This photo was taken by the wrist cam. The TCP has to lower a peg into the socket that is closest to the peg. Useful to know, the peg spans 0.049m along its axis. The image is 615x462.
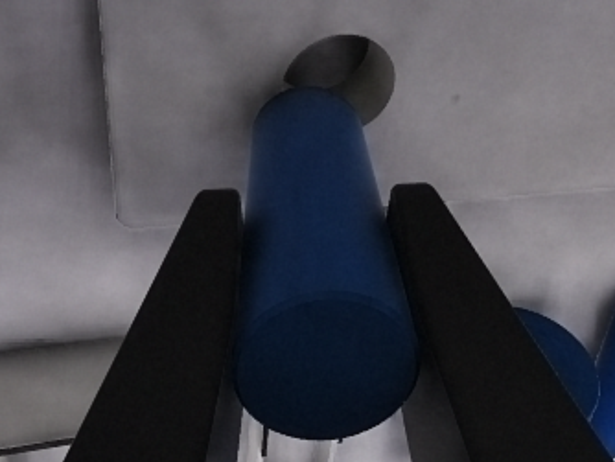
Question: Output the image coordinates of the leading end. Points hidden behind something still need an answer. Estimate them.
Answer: [307, 136]
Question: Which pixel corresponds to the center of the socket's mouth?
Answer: [339, 87]
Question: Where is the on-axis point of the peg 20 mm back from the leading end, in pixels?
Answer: [313, 204]
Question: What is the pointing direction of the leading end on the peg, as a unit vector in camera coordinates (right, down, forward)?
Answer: [-0.10, -0.39, 0.91]
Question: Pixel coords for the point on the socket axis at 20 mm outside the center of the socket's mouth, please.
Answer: [378, 169]
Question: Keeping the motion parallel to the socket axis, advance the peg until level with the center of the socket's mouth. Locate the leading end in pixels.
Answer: [302, 123]
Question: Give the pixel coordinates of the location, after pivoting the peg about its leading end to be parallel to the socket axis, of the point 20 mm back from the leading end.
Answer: [341, 228]
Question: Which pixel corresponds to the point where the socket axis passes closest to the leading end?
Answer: [345, 100]
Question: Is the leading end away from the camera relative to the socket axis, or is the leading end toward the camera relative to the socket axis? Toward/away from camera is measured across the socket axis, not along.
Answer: away
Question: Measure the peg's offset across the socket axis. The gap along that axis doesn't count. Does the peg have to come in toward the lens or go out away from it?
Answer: in
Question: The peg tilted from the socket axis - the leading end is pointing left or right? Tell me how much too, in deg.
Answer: right, 5.5 degrees
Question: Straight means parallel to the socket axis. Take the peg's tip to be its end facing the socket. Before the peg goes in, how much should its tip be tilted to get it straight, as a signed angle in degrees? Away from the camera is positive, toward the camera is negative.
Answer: -13.9°
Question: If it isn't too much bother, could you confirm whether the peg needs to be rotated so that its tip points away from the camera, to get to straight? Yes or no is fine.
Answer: No
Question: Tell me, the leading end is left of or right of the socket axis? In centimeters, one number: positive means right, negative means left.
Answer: -0.7
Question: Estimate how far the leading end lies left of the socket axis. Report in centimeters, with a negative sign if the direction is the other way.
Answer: 0.7
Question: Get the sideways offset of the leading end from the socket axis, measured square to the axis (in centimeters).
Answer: 0.8 cm
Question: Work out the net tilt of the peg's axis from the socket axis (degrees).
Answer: 14.9 degrees
